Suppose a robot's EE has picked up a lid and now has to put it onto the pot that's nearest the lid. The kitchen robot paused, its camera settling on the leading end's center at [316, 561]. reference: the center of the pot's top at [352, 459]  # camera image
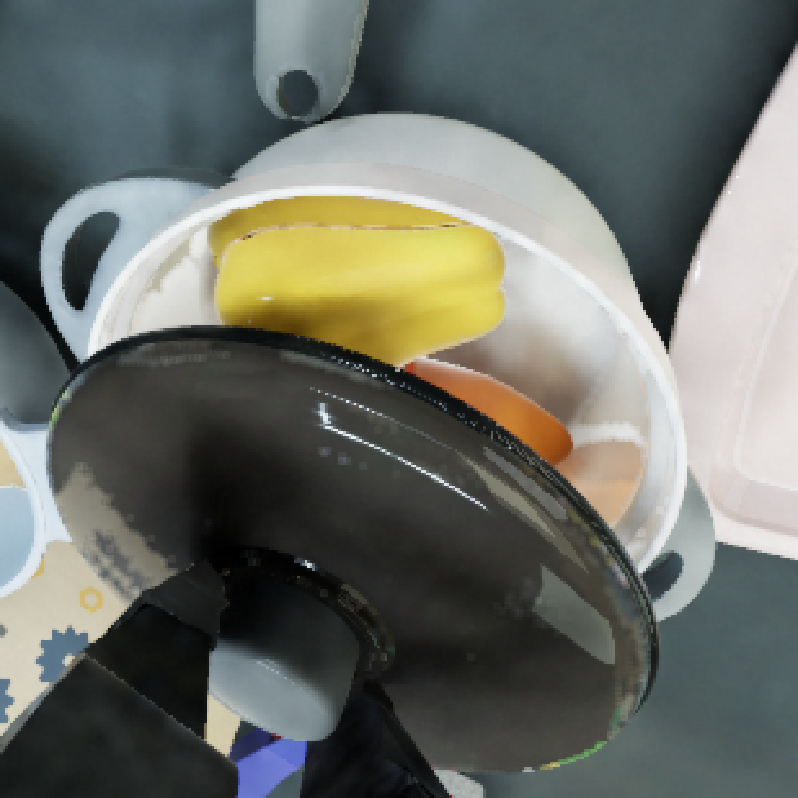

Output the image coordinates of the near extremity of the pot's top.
[434, 198]
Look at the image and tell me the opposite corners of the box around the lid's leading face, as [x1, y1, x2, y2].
[65, 326, 645, 737]
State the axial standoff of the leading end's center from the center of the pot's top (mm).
19.8 mm
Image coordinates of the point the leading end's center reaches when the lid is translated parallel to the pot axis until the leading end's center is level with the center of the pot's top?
[340, 487]
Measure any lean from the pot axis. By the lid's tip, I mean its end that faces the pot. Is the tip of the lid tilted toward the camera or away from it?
toward
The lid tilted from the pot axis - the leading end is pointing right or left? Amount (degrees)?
Right, 6°
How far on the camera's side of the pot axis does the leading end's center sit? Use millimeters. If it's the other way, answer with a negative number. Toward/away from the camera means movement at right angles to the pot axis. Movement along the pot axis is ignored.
-8.6
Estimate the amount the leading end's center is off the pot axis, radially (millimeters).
8.7 mm
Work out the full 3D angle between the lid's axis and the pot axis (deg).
10°
